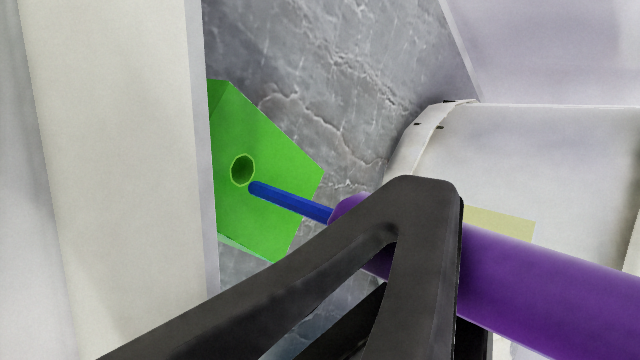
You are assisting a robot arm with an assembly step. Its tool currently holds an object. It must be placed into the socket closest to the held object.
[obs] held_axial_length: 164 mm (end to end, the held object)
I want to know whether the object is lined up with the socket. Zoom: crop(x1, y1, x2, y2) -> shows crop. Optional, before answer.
crop(210, 110, 320, 220)
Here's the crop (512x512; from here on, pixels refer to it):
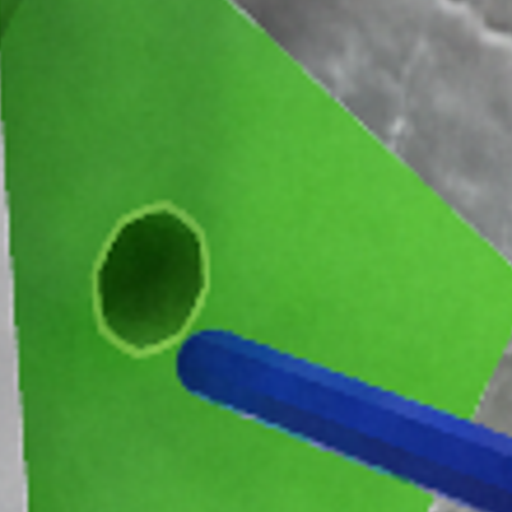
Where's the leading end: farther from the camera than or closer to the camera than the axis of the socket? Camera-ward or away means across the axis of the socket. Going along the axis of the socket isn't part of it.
farther
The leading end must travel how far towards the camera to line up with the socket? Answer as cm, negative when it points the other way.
0.35
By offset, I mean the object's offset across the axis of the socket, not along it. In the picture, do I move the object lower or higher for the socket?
Move it higher in the picture.
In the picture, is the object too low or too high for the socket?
It's too low in the picture.
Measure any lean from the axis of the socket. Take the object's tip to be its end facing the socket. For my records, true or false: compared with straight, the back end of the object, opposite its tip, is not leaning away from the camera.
True
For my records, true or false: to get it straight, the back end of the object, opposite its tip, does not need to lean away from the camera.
False
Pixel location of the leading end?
[191, 356]
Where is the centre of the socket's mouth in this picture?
[152, 279]
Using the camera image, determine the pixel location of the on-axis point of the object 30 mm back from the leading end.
[465, 463]
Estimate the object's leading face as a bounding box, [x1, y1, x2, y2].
[164, 325, 218, 387]
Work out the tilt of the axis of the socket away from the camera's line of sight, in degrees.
43.1 deg
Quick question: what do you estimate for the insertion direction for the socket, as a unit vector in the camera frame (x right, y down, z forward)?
[-0.77, -0.19, 0.61]
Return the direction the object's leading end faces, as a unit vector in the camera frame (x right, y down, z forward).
[-0.66, -0.21, 0.72]
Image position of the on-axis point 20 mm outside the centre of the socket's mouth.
[357, 334]
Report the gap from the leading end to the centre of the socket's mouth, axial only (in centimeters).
0.24 cm
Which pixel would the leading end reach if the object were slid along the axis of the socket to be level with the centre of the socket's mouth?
[169, 349]
